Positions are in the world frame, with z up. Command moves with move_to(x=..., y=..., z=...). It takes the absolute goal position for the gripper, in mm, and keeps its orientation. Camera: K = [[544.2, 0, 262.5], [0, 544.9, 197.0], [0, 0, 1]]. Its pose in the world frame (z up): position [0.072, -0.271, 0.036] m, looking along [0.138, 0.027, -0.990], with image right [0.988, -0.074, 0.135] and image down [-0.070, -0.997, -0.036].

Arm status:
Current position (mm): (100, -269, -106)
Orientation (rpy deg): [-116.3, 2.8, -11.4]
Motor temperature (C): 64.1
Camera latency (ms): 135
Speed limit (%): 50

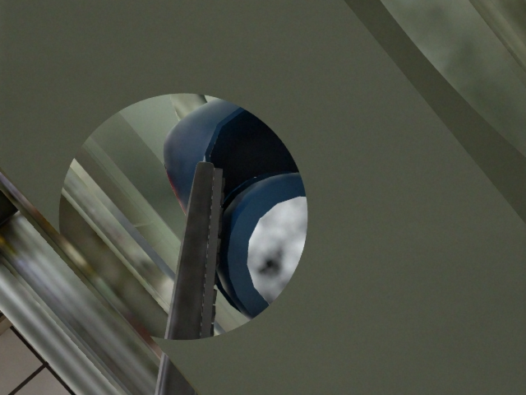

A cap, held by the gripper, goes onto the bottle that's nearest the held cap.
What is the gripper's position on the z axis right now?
-106 mm
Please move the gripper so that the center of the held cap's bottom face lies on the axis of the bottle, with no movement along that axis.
move_to(x=98, y=-245, z=-106)
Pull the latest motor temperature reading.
64.1 C
